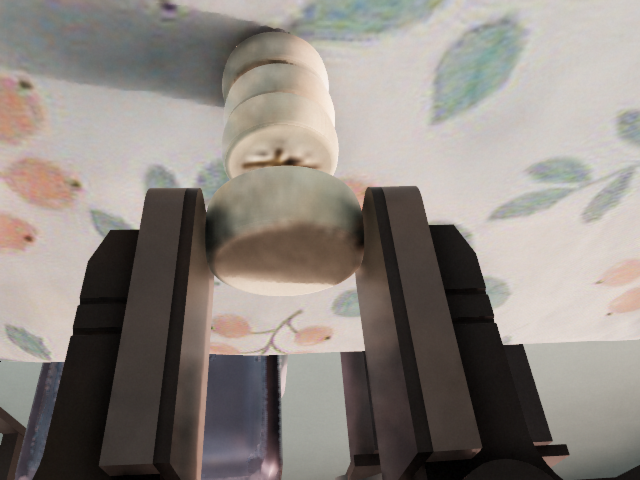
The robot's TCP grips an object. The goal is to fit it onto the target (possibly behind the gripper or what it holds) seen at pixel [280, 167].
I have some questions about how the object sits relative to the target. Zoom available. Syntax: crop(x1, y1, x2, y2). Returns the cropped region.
crop(100, 0, 470, 370)
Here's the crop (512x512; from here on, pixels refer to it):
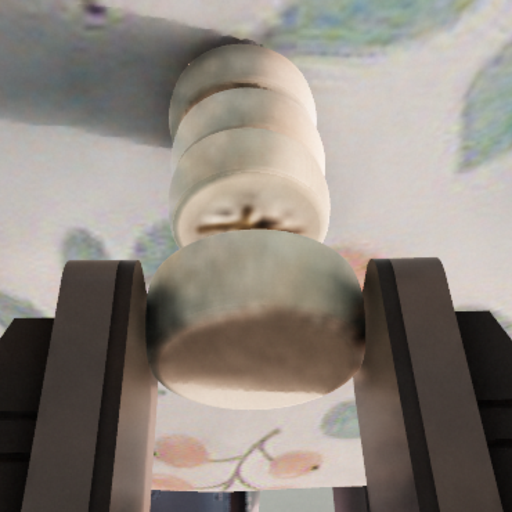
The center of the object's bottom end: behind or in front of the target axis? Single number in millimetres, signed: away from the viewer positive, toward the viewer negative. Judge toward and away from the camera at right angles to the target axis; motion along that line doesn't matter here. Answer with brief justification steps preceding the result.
Leading end at (254, 289), target at (250, 231)
Gap along the axis ≈ 24.3 mm
Pushed straight on, it lands at (249, 149)
Its miss has a component of 81.5 px toward the viewer
Scale that way ≈ 5.2 px/mm
Offset = 81.5 / 5.2 = 15.7 mm
=> -15.7
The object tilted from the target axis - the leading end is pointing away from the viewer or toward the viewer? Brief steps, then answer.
If it were straight, the object would be seen about 50° from end-on
It's seen about 56° from end-on
Its tail end leans 56 - 50 = 6° away from the viewer, so its leading end points toward the viewer
=> toward
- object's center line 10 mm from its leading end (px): (257, 366)
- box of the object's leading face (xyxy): [148, 223, 358, 342]
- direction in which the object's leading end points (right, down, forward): [-0.06, -0.86, 0.51]
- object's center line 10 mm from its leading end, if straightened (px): (257, 361)
